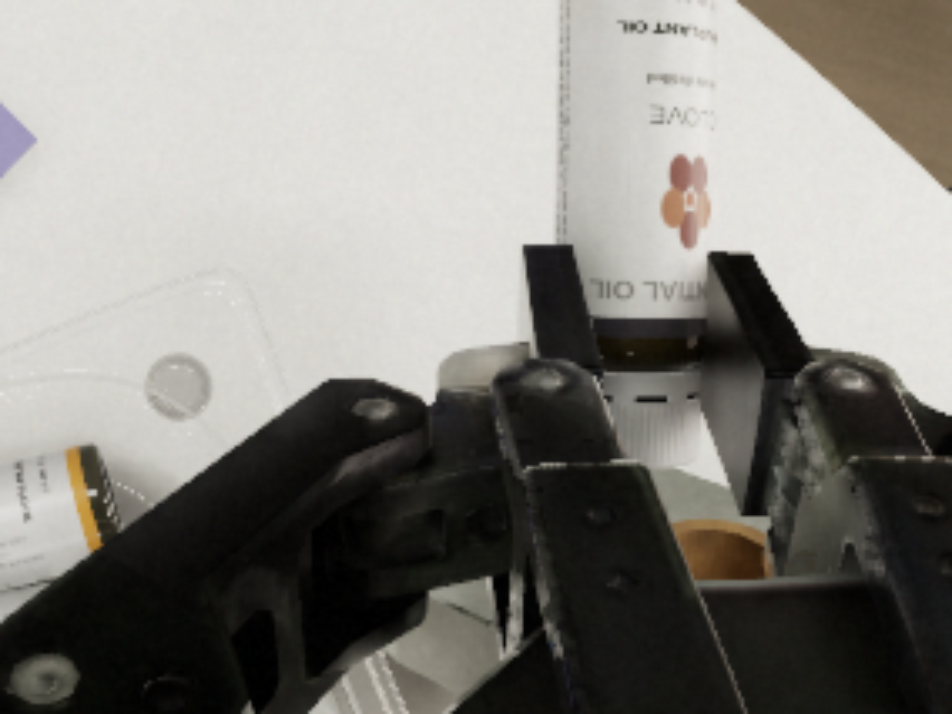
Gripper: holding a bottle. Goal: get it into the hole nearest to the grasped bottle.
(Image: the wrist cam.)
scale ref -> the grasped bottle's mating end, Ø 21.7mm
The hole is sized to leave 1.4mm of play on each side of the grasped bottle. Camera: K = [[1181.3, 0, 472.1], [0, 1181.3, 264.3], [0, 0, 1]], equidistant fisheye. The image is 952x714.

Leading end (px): (627, 457)
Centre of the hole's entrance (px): (711, 575)
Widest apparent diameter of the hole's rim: 146 px
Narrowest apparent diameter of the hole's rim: 96 px
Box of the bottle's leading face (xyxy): [557, 445, 698, 472]
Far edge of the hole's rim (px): (713, 529)
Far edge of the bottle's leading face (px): (632, 445)
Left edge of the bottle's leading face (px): (557, 454)
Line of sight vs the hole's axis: 48.6 deg
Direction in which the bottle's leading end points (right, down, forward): [-0.02, 1.00, 0.03]
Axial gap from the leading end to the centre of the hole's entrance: 27.3 mm
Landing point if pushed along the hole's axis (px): (620, 592)
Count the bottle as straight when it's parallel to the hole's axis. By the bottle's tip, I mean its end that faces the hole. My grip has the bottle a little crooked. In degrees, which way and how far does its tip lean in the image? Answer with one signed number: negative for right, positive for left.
-1.8°
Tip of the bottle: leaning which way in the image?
Right
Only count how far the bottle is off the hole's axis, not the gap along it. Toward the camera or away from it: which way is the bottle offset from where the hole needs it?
Toward
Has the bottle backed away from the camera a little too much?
No
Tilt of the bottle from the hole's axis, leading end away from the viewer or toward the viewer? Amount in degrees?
Toward, 25.2 deg
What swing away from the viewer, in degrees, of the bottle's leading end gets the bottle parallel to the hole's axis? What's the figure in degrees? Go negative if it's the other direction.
25.2
